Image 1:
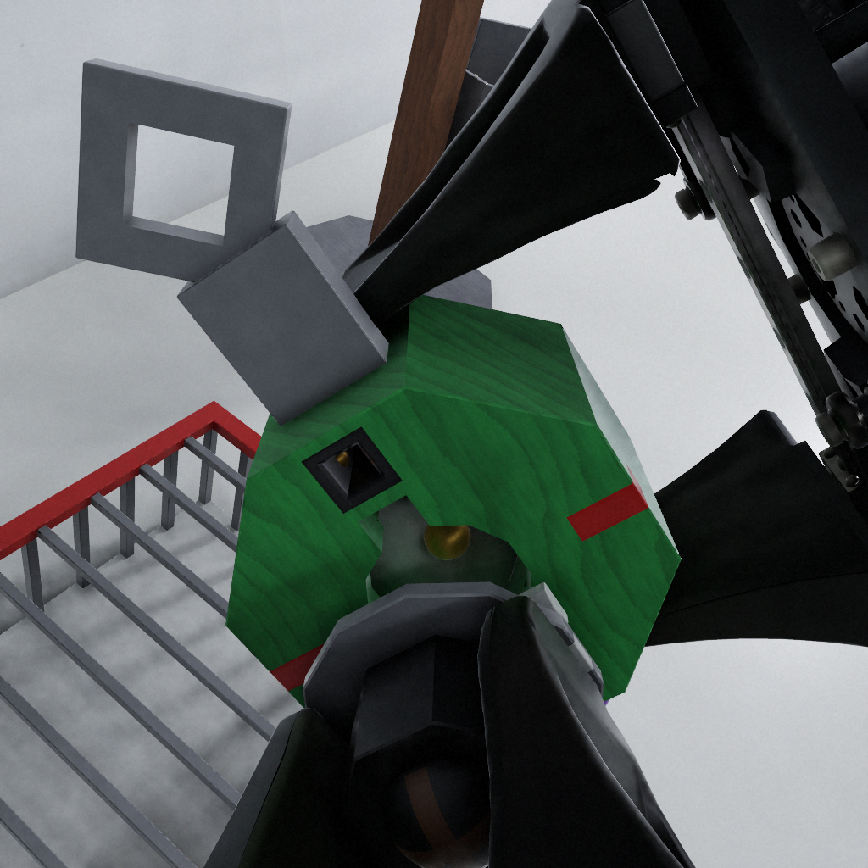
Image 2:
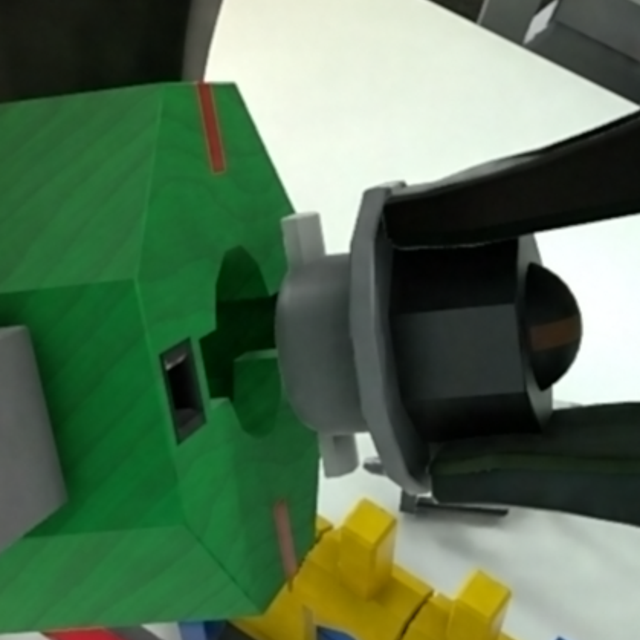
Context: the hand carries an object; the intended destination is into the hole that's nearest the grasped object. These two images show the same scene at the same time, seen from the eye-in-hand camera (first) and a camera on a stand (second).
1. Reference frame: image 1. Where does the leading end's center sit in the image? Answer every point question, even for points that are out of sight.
[454, 644]
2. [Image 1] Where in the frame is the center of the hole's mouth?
[449, 592]
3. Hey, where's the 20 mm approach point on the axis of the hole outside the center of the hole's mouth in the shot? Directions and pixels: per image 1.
[452, 685]
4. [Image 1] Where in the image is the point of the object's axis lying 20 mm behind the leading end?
[453, 740]
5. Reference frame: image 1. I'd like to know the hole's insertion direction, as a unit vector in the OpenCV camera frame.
[-0.01, -0.47, 0.88]
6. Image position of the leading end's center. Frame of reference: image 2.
[303, 348]
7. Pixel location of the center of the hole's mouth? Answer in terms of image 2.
[249, 343]
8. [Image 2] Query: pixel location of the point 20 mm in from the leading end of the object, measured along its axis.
[447, 335]
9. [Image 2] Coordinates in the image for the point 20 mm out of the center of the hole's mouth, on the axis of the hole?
[397, 328]
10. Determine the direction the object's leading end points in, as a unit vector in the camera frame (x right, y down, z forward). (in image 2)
[-0.98, 0.06, 0.19]
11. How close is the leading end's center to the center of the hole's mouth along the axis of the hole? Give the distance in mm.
5.8 mm
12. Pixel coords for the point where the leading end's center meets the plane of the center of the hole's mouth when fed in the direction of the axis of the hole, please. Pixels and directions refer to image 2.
[262, 352]
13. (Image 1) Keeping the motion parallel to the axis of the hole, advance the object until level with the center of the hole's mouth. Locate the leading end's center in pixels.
[453, 619]
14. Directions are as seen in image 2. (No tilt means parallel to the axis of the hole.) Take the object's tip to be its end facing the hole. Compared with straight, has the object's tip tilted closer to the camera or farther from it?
Farther from the camera.
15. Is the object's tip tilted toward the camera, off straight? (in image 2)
No.
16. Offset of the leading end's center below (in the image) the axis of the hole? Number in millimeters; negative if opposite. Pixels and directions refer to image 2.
1.4
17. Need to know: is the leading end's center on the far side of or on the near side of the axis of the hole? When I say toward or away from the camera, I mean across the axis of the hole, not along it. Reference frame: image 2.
Far side
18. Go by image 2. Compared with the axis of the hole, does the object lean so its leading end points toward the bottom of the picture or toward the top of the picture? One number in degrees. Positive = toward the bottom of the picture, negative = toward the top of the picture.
0
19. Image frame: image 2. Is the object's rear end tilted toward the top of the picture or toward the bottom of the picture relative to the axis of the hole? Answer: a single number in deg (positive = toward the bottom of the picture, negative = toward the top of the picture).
0
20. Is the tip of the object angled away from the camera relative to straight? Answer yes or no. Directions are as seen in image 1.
yes
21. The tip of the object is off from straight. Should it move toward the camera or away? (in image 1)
toward
